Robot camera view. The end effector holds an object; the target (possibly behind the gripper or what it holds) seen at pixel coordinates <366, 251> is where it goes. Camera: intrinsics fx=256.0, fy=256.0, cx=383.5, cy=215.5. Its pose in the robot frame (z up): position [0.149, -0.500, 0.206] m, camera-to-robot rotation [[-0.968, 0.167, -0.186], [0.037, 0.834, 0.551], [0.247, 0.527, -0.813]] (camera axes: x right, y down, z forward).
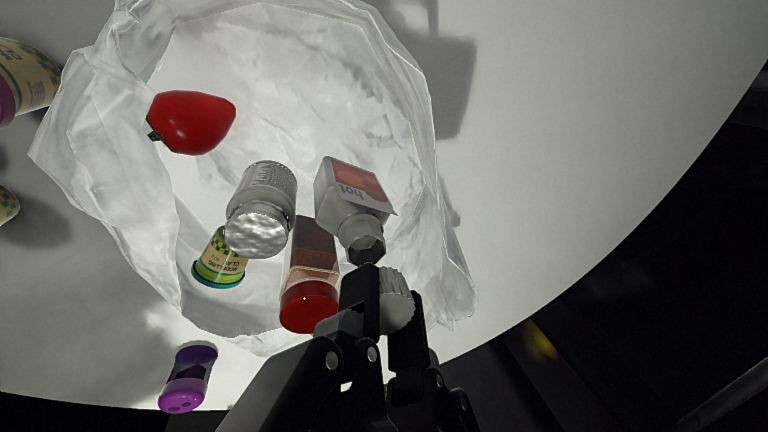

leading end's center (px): (377, 288)
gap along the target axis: 27 mm
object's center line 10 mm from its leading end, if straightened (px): (381, 302)
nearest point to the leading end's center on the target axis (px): (375, 282)
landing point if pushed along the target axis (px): (367, 257)

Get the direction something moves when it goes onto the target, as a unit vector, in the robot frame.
[0.00, 0.00, -1.00]

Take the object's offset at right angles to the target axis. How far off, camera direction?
5 mm too far from the camera.

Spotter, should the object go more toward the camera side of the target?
Yes

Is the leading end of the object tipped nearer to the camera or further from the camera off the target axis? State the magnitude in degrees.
2° further
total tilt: 2°
